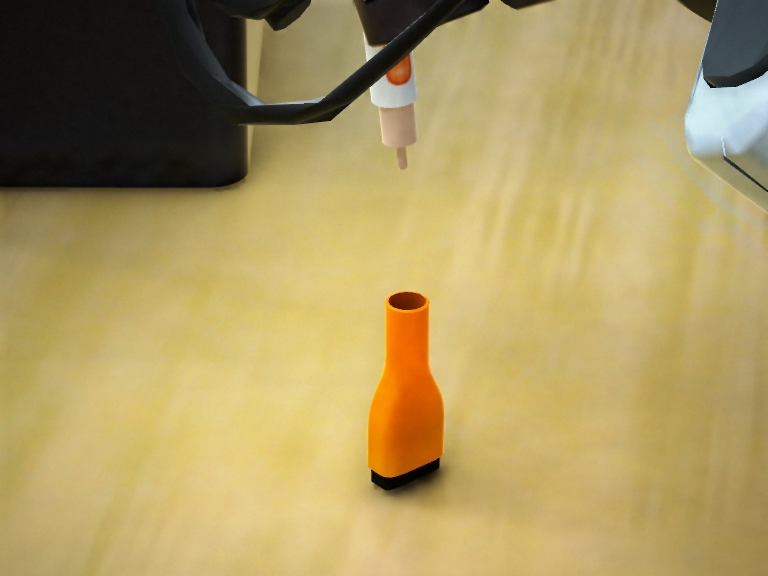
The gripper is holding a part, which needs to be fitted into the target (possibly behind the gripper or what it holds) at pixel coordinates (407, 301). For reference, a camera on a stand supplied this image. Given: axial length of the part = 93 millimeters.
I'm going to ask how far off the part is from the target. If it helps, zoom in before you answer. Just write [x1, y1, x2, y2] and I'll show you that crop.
[270, 30, 620, 380]
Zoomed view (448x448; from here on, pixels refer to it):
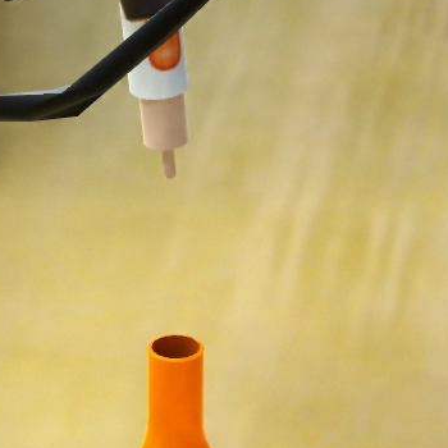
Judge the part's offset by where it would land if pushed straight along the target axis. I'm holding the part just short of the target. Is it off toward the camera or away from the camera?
It's off toward the camera.
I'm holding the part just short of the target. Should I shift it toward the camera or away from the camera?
I should shift it away from the camera.
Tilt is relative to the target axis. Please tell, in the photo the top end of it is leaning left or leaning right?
left
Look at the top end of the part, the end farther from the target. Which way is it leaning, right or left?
Left
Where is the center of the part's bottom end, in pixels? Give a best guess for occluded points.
(170, 178)
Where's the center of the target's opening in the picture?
(175, 347)
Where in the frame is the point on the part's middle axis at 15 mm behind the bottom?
(162, 101)
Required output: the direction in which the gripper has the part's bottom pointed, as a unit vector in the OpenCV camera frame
[0.09, 0.88, 0.46]
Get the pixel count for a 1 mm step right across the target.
5.5
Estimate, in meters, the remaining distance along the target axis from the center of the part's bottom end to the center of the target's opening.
0.035 m
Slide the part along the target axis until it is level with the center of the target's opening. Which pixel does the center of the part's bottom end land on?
(168, 354)
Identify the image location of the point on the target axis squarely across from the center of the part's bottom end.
(177, 172)
